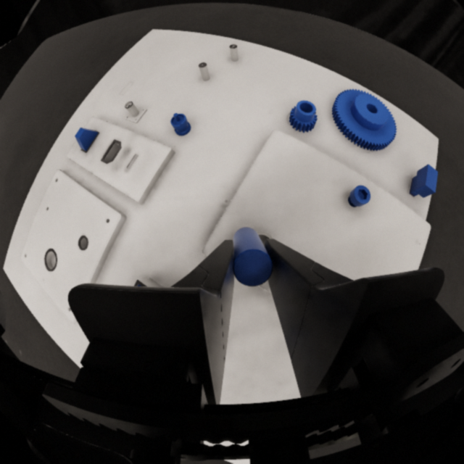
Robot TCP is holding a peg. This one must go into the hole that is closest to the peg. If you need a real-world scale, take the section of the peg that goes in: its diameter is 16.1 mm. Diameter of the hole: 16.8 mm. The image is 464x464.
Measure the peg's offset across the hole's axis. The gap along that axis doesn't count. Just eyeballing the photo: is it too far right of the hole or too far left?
It's too far left.

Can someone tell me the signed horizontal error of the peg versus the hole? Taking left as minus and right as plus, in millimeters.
-9.4 mm

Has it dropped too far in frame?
No

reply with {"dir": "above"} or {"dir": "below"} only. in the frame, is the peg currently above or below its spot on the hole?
{"dir": "above"}

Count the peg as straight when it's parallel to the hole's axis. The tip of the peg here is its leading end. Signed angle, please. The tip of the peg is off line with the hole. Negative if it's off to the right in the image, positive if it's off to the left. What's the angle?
5°

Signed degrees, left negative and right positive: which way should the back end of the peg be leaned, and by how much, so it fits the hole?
-5°

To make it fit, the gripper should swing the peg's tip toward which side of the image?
Right

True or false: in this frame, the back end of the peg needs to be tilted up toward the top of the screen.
True

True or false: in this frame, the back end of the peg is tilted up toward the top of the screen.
False
